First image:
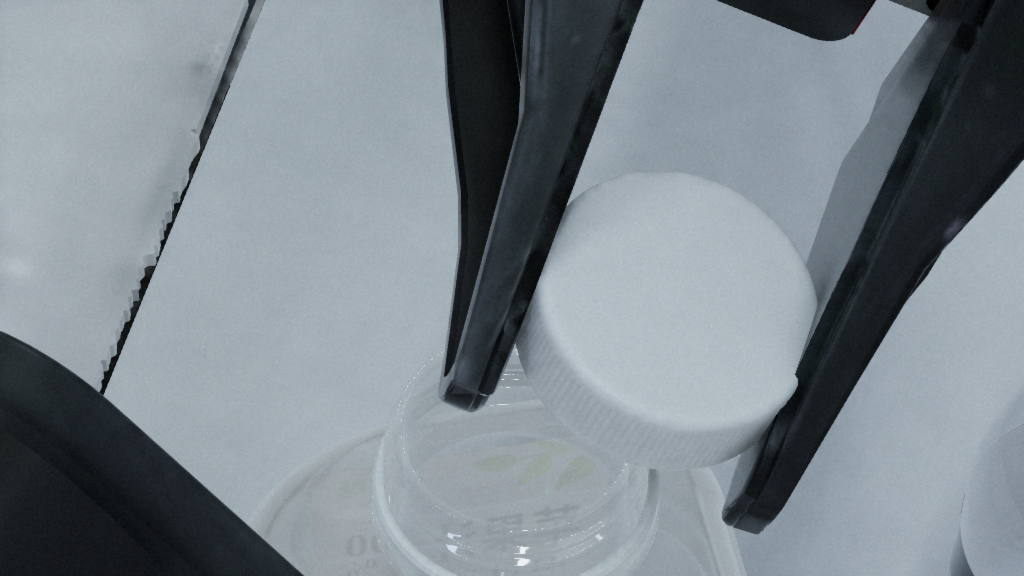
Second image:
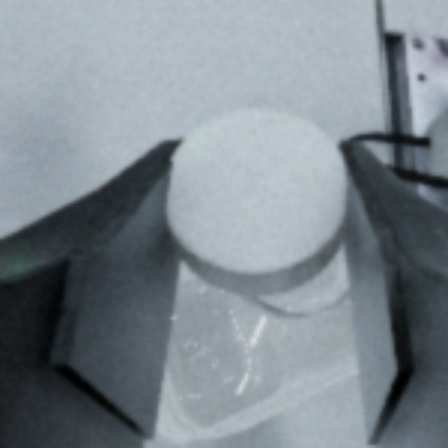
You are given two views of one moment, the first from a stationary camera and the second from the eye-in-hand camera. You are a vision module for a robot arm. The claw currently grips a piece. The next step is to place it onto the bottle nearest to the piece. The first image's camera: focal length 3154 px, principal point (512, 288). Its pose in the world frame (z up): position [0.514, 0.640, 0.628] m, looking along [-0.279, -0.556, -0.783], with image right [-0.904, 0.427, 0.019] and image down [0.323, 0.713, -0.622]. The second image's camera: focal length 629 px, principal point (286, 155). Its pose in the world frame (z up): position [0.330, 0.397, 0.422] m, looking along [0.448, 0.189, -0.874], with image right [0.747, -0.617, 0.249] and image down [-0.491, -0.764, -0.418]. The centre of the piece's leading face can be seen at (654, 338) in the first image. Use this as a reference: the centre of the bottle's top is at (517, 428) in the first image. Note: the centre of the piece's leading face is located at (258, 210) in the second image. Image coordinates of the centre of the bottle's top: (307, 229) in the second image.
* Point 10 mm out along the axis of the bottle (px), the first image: (518, 385)
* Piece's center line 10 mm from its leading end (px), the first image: (676, 303)
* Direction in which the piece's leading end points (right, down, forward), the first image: [-0.25, 0.47, 0.85]
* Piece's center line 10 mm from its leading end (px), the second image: (256, 189)
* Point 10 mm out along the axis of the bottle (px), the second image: (319, 216)
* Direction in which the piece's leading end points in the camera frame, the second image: [0.02, 0.52, 0.86]
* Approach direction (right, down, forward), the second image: [-0.25, 0.42, 0.87]
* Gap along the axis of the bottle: 21.3 mm
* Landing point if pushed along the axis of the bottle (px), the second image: (240, 239)
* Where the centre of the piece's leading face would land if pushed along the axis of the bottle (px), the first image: (646, 431)
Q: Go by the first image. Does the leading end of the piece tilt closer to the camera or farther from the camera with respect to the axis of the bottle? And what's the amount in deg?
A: 9 degrees farther
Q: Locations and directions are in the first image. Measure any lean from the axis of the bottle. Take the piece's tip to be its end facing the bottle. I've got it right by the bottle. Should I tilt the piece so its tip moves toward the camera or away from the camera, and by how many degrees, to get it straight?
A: Tip toward the camera, 9°
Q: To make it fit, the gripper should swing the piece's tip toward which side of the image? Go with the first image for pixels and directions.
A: Right
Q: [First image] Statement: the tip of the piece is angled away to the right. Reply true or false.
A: false
